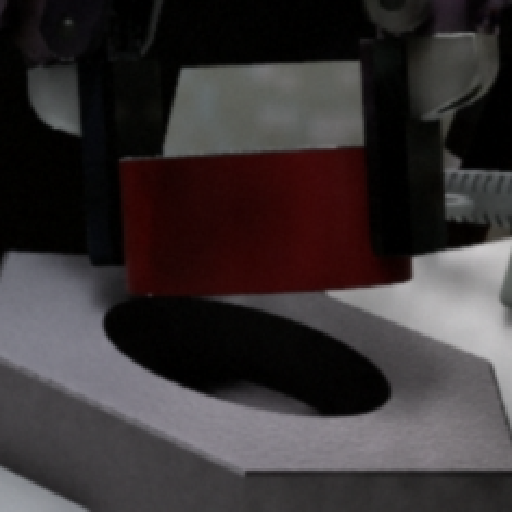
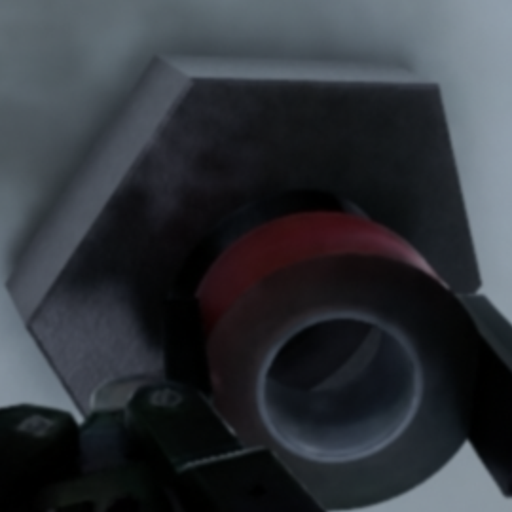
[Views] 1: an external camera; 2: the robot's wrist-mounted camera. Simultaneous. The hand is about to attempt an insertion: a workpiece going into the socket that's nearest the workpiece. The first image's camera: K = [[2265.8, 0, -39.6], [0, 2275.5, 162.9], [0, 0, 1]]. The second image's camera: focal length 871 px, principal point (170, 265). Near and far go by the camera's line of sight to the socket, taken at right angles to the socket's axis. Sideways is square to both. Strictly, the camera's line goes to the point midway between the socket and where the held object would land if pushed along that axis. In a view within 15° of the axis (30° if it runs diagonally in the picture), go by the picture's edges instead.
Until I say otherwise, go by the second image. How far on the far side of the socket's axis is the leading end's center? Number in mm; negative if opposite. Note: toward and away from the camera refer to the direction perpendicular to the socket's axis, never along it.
0.0

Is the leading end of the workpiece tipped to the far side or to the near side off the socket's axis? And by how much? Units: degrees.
far side, 20 degrees

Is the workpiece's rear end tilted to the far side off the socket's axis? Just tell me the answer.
no
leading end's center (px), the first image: (269, 286)
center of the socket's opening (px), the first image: (246, 353)
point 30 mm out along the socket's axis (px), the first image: (284, 200)
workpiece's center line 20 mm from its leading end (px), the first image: (262, 176)
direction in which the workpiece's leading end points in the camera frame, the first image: [0.06, 1.00, -0.01]
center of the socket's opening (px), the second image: (281, 304)
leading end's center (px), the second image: (316, 331)
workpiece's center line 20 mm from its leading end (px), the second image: (335, 376)
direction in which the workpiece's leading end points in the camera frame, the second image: [-0.02, -0.34, 0.94]
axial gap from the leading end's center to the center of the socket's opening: 13.4 mm
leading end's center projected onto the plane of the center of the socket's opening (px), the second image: (284, 300)
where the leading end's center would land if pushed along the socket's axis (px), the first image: (252, 354)

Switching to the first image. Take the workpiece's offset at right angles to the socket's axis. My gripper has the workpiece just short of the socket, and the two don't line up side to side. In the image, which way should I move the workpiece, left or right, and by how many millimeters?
Left, 1.0 mm

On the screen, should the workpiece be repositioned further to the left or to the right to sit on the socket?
It should be repositioned further to the left.

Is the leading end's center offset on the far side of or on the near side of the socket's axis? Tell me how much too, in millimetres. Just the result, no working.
far side, 0.4 mm
